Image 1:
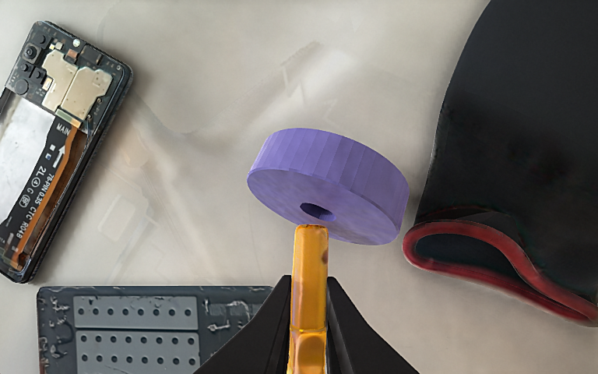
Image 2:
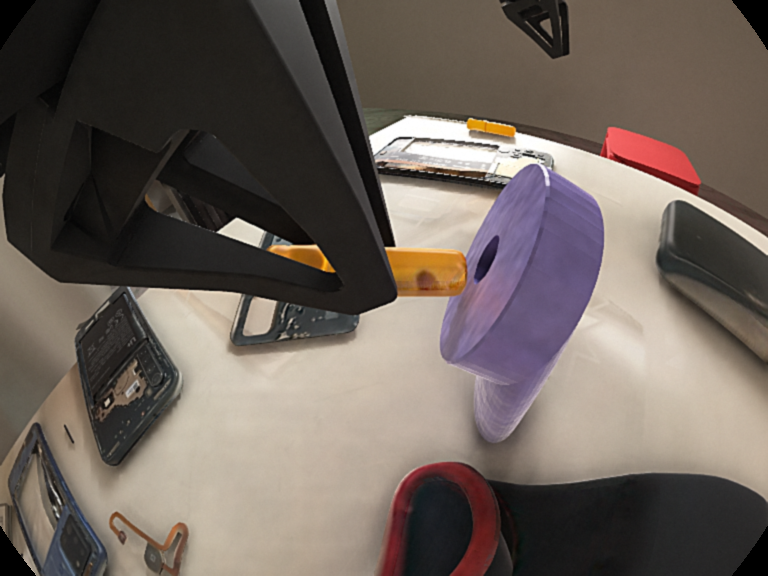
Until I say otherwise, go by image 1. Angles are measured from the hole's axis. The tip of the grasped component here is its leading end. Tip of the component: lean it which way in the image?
Right
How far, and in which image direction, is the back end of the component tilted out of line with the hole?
19° to the right
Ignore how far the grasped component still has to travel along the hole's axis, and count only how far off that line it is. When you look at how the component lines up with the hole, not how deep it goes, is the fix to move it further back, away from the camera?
No
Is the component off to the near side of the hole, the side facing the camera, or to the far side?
far
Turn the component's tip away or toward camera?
away
